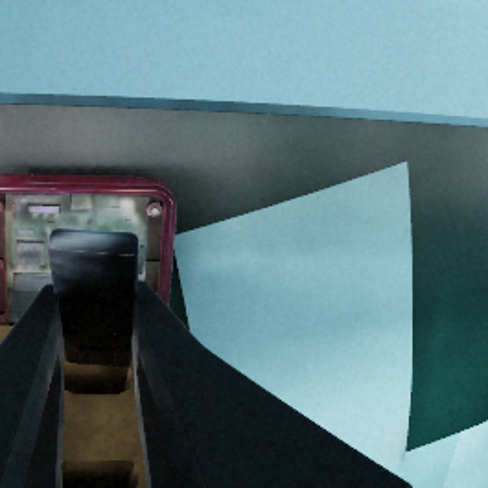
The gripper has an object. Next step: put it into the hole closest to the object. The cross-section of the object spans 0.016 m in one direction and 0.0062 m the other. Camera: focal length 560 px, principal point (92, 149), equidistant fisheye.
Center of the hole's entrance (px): (96, 379)
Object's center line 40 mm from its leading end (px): (94, 259)
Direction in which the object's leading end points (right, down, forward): [0.03, 0.74, 0.68]
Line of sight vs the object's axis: 26°
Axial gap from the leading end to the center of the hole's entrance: 13 mm
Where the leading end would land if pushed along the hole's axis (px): (96, 380)
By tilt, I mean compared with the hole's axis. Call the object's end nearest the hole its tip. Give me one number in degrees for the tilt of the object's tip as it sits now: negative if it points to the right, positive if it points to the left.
-4°
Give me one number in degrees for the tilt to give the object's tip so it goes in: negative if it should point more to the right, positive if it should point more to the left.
+4°
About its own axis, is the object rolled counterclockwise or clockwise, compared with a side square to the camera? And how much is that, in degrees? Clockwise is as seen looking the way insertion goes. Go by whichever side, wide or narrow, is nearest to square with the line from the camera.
Clockwise, 8°
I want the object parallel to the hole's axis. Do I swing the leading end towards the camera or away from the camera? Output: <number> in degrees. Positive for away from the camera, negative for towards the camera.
-1
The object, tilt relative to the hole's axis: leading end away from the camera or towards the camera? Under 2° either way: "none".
none
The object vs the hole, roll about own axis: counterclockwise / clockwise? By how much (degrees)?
Clockwise, 7°
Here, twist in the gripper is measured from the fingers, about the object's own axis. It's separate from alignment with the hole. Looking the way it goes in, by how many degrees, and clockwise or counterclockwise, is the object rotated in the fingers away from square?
It's rotated 7° clockwise away from square.
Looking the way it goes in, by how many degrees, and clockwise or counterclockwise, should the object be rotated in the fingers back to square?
It should be rotated 7° counterclockwise back to square.
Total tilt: 4°
